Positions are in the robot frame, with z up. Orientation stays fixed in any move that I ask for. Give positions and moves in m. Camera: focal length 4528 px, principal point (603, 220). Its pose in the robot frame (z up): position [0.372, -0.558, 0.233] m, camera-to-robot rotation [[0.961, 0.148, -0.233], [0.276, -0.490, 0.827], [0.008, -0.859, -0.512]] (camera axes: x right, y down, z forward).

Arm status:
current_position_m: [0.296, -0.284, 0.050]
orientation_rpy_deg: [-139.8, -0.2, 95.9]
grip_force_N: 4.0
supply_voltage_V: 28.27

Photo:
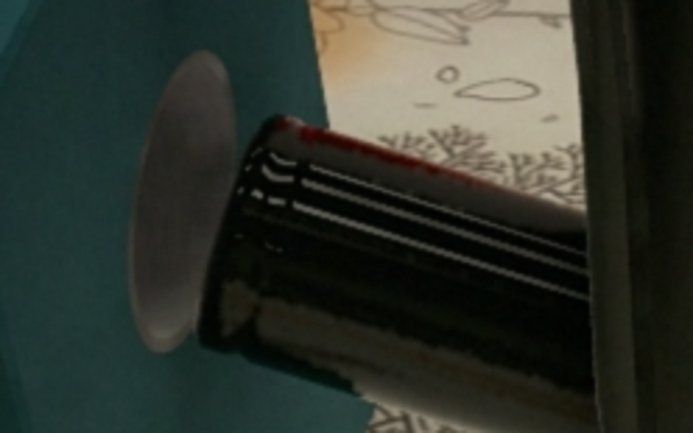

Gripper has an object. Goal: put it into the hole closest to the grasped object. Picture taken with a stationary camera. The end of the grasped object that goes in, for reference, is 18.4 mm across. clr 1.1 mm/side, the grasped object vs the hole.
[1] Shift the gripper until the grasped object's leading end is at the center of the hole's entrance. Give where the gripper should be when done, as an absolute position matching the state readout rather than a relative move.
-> [0.293, -0.285, 0.052]
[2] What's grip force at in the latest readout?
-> 4.0 N
